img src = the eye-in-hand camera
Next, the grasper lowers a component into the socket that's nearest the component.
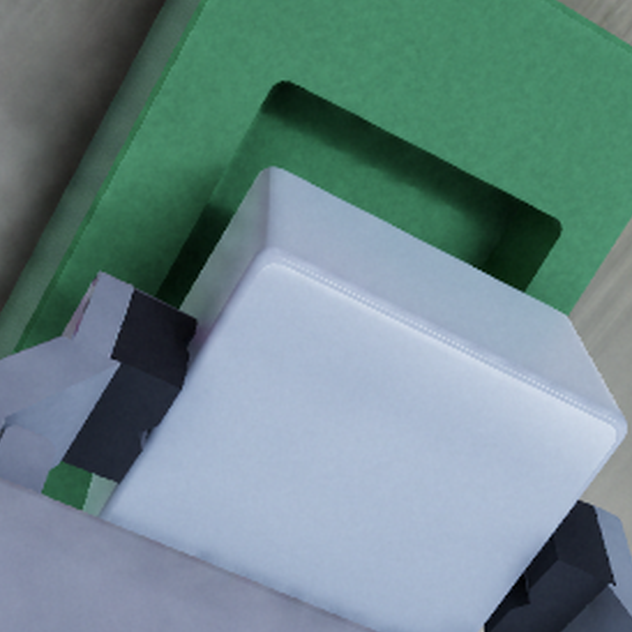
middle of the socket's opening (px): [345, 298]
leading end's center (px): [336, 383]
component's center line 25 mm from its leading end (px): [346, 483]
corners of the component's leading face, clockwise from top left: [266, 159], [575, 318], [395, 572], [96, 448]
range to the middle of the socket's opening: 17.6 cm
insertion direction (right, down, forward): [-0.23, -0.33, 0.92]
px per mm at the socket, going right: 6.0
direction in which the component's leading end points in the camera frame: [-0.10, -0.35, 0.93]
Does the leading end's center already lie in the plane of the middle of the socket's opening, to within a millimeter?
no
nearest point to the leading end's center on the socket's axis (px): [360, 333]
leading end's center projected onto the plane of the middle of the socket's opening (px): [323, 345]
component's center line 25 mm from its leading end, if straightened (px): [370, 478]
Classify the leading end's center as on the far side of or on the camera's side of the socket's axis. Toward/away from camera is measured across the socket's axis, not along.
far side
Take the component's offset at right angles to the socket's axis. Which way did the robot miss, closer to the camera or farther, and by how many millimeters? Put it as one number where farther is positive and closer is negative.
+7 mm
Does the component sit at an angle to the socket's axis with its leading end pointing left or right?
right
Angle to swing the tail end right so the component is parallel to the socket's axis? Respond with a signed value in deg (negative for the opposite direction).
+7
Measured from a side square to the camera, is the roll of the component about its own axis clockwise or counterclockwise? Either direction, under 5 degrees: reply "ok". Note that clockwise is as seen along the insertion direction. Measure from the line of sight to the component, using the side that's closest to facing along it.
clockwise
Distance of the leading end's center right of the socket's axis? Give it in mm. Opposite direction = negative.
-6
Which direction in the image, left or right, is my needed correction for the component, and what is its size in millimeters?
Right, 6 mm
